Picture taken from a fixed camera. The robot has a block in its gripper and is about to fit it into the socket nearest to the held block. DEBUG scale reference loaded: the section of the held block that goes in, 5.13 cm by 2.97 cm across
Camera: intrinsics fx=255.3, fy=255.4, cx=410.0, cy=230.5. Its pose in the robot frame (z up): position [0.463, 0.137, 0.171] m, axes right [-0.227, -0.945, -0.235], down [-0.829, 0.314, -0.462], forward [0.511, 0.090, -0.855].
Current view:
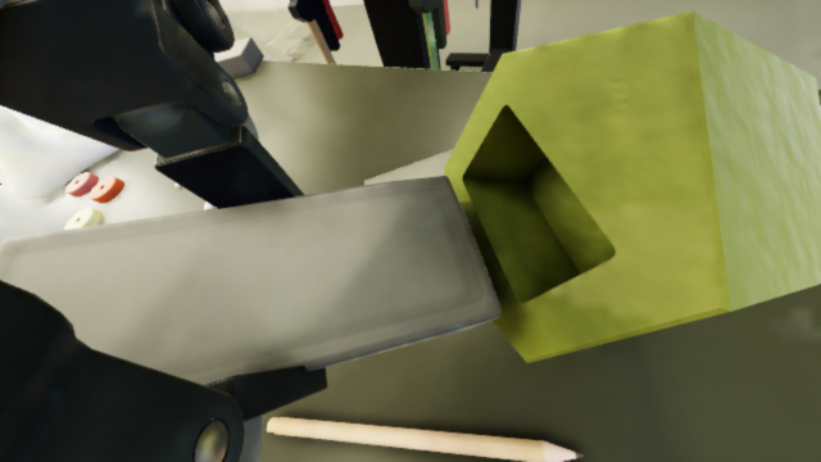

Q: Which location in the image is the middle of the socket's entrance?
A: [512, 202]
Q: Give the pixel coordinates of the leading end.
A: [463, 252]
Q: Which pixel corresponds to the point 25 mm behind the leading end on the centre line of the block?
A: [396, 265]
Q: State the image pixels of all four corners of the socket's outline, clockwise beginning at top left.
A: [505, 101], [619, 253], [520, 307], [460, 177]
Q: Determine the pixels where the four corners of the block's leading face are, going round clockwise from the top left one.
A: [451, 172], [507, 314], [474, 327], [436, 214]
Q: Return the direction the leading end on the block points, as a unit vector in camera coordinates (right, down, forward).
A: [0.97, -0.18, 0.18]
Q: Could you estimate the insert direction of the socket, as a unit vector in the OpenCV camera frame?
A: [0.93, -0.03, 0.37]
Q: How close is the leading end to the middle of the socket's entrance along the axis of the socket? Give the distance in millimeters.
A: 5.4 mm
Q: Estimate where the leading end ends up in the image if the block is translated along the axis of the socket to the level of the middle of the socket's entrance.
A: [475, 251]
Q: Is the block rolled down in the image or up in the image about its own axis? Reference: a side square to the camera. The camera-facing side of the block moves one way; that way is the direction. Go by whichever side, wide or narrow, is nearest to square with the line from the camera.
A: up
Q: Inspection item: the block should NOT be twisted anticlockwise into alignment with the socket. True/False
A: False
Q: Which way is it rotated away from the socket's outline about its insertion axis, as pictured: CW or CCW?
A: CW
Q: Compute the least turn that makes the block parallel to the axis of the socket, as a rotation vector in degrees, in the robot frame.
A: [14, 1, -1]
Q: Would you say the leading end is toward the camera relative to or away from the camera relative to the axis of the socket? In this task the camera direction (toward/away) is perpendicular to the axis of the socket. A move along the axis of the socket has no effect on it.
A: away
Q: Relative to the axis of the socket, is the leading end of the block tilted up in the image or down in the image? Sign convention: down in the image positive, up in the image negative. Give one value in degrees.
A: -8
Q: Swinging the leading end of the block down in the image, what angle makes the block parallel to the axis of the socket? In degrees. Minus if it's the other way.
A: 8
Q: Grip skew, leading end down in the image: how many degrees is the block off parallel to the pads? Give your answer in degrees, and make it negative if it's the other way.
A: 1
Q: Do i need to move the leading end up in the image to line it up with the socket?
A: yes
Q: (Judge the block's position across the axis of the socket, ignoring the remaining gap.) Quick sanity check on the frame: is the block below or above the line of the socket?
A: Below
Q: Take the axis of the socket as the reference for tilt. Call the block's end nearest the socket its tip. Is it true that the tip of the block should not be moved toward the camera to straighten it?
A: Yes
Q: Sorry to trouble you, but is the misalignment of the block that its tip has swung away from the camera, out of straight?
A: No
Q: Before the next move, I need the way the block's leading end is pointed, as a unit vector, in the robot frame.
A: [0.02, -0.95, -0.30]
